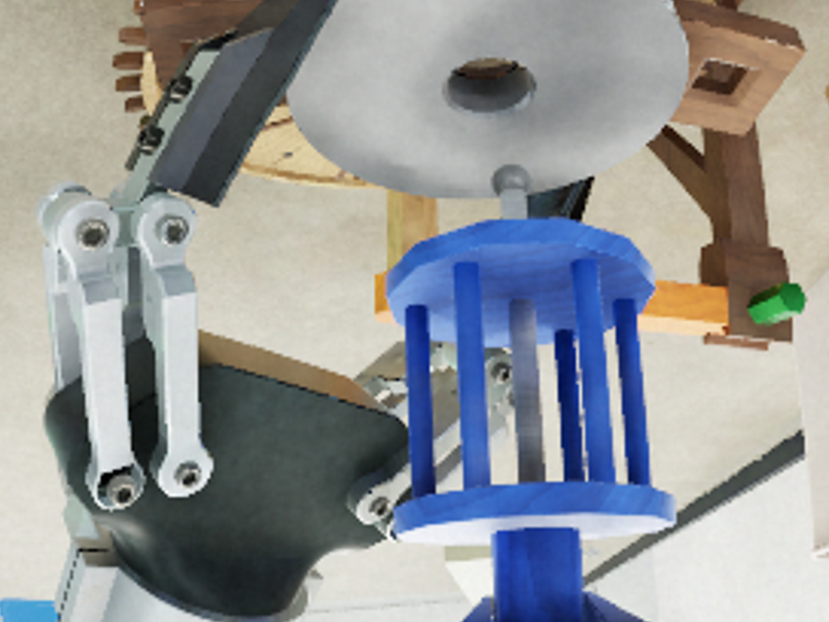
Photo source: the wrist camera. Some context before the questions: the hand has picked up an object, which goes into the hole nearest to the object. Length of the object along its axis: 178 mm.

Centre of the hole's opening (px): (489, 89)
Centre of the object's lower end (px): (510, 166)
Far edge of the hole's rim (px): (493, 116)
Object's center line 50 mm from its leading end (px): (526, 391)
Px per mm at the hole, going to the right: 5.1
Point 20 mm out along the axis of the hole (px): (497, 157)
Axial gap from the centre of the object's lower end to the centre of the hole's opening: 15.0 mm
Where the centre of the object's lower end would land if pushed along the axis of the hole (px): (503, 117)
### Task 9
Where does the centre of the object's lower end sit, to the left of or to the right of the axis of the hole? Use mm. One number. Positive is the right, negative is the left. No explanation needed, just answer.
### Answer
2.2
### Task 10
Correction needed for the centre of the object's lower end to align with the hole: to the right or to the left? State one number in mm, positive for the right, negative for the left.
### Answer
-2.2
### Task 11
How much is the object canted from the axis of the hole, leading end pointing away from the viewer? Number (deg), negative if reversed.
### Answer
-6
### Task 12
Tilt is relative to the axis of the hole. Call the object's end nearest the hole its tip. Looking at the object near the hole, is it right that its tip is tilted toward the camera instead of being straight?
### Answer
Yes
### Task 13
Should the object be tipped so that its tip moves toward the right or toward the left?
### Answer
Its tip should move toward the left.
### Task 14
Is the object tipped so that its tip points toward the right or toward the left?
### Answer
Its tip points toward the right.
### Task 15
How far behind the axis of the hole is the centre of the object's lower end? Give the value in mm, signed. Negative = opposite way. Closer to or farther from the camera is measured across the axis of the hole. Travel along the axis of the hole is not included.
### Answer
9.4
